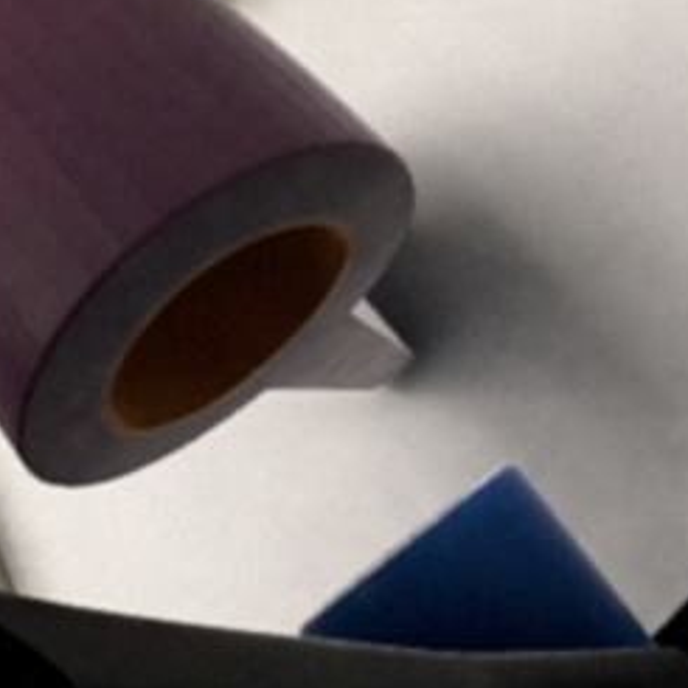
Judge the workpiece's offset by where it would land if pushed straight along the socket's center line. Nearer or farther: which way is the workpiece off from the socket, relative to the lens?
Farther
